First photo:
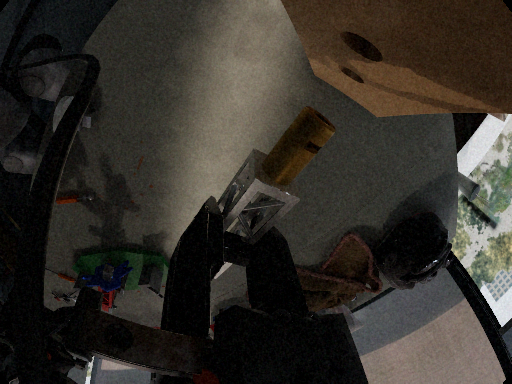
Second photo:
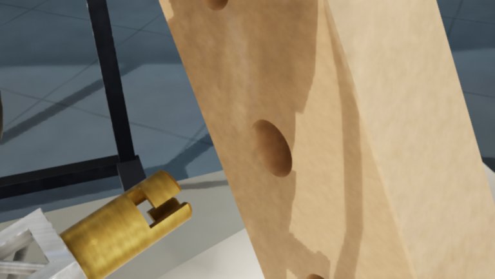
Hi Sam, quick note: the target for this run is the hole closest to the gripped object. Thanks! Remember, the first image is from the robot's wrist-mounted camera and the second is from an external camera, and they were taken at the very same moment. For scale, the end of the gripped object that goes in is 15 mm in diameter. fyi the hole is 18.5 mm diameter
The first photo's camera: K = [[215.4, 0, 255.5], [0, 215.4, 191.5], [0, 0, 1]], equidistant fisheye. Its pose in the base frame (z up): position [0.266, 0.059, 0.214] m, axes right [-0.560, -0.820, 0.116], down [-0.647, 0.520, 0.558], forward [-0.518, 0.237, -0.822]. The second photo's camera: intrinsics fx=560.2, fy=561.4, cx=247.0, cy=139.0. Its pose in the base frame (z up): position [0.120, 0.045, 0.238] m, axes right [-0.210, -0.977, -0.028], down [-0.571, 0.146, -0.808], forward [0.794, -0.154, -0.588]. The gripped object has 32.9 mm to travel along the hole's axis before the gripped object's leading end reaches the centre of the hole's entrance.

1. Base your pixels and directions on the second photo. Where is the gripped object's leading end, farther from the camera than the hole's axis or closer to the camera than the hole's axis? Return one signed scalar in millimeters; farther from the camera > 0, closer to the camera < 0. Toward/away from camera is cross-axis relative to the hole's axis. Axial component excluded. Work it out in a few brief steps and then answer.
The second photo: leading end at (177, 192), hole at (270, 148)
The first photo: leading end at (321, 117), hole at (361, 46)
Let g be the gap along the axis, d the offset away from the second photo's camera, and s the offset downward in the second photo
s ≈ -1.2 mm
In the second photo it looks 27.0 mm out along the axis: 0.85 g + 0.52 d = 27.0
In the first photo it looks 1.6 mm across the axis (right is positive): -0.95 d + 0.32 s = 1.6
Solving: g = 33.0 mm, d = -2.1 mm
Answer: -2.1
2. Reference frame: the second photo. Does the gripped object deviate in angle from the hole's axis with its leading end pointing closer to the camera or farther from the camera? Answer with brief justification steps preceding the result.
If it were straight, the gripped object would be seen about 69° from end-on
It's seen about 77° from end-on
Its back end leans 77 - 69 = 8° farther from the camera, so its leading end points closer to the camera
Answer: closer
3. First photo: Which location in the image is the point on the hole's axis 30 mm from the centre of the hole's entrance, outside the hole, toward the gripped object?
(322, 108)
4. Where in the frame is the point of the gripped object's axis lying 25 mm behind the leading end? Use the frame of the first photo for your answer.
(283, 163)
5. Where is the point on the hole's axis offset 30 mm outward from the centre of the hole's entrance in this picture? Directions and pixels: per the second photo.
(186, 193)
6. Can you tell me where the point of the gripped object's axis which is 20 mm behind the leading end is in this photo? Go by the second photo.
(110, 236)
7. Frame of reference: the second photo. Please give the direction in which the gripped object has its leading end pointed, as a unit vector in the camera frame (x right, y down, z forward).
[0.78, -0.51, 0.37]
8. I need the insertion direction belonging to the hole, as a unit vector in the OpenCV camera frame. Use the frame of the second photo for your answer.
[0.78, -0.39, 0.50]
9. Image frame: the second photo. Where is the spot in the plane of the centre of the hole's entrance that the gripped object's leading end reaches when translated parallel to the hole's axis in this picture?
(272, 143)
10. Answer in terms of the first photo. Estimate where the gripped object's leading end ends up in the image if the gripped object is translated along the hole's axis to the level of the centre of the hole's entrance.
(365, 47)
